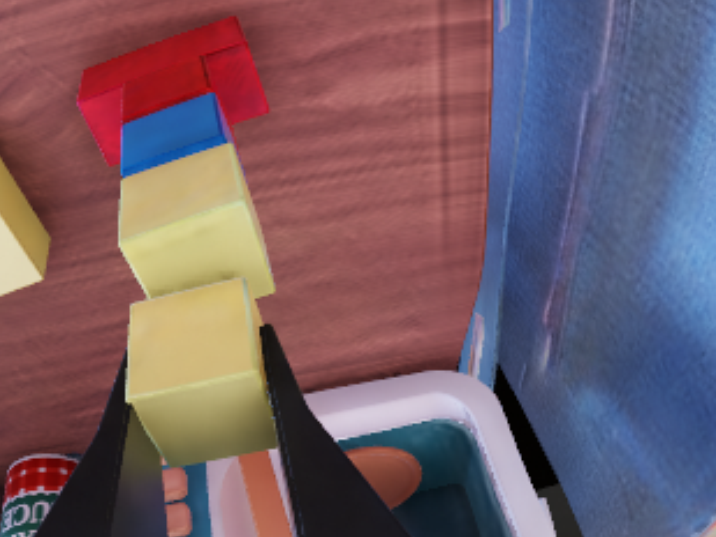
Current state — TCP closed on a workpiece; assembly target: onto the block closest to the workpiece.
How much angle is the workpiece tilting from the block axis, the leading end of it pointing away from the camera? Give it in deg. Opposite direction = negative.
-2
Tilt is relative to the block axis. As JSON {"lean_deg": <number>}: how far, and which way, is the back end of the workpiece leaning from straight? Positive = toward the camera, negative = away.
{"lean_deg": -2}
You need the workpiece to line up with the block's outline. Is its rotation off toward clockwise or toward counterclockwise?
It's off toward clockwise.
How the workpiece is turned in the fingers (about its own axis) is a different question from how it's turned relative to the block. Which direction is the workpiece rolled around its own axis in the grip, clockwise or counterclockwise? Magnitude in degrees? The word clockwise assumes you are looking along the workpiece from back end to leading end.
Counterclockwise, 6°
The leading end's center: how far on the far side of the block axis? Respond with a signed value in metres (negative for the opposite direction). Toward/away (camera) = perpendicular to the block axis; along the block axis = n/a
+0.0167
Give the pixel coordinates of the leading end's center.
(204, 329)
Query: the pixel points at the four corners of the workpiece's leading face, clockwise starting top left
(128, 302), (247, 273), (273, 355), (168, 377)
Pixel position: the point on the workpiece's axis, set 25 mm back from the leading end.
(209, 410)
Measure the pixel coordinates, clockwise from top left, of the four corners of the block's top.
(115, 242), (245, 199), (278, 293), (161, 328)
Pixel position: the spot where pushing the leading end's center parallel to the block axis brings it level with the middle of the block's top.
(203, 320)
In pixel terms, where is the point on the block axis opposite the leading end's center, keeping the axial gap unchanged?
(201, 277)
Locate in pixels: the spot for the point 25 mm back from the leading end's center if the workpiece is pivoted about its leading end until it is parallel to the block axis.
(212, 407)
